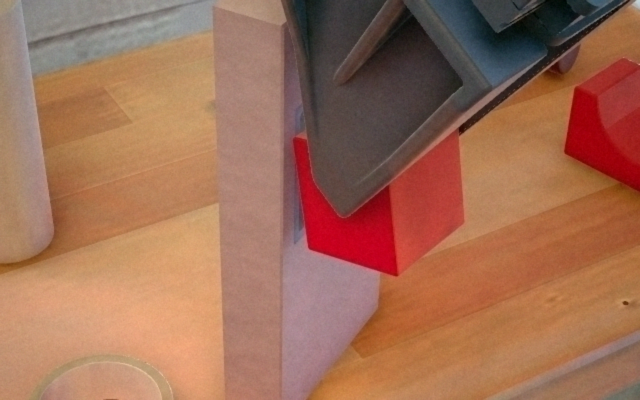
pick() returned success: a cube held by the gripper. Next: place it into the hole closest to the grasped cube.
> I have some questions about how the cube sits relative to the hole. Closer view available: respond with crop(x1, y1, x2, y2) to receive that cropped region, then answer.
crop(130, 0, 480, 350)
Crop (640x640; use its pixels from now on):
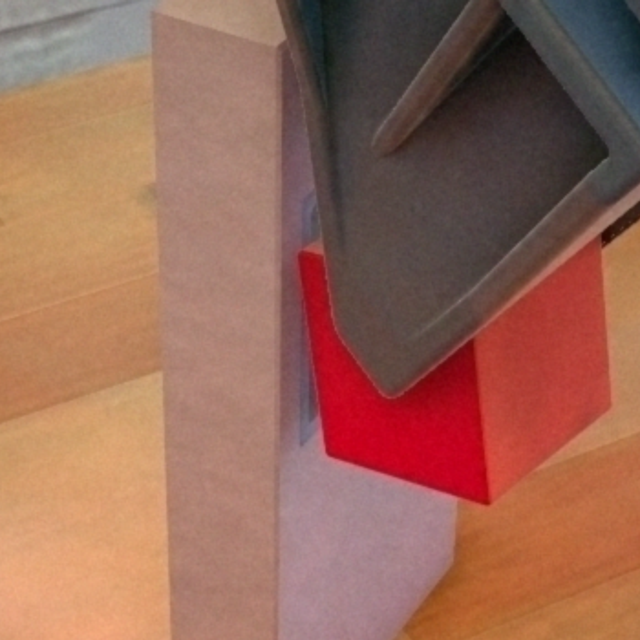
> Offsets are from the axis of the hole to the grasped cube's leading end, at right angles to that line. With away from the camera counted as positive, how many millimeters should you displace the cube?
5.9 mm
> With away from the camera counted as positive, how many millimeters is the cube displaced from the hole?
-5.9 mm
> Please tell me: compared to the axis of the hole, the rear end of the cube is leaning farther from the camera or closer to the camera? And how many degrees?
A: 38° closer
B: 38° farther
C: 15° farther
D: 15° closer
D
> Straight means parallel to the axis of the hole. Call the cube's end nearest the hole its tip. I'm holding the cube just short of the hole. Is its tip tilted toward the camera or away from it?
Away from the camera.
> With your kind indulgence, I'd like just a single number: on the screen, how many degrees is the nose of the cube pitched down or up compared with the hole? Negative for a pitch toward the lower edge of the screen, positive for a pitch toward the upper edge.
-3°
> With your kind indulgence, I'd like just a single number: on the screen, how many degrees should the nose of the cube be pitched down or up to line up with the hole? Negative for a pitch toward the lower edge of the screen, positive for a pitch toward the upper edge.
+3°
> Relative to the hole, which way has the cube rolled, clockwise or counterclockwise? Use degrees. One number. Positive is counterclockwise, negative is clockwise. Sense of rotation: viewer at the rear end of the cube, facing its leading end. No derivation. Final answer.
-2
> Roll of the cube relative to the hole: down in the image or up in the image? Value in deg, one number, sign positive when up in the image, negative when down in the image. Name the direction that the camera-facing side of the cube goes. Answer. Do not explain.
2
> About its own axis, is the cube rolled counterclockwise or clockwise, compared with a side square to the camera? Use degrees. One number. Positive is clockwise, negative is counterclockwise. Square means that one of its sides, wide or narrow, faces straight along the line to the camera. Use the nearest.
-35
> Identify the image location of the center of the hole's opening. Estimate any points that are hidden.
[369, 260]
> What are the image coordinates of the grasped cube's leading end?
[376, 311]
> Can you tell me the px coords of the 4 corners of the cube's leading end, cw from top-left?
[294, 250], [429, 166], [450, 365], [323, 457]
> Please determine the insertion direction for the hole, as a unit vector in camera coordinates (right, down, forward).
[-0.87, -0.31, 0.38]
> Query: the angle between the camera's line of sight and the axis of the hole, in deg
68°
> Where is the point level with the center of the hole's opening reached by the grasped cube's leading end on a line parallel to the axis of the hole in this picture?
[339, 298]
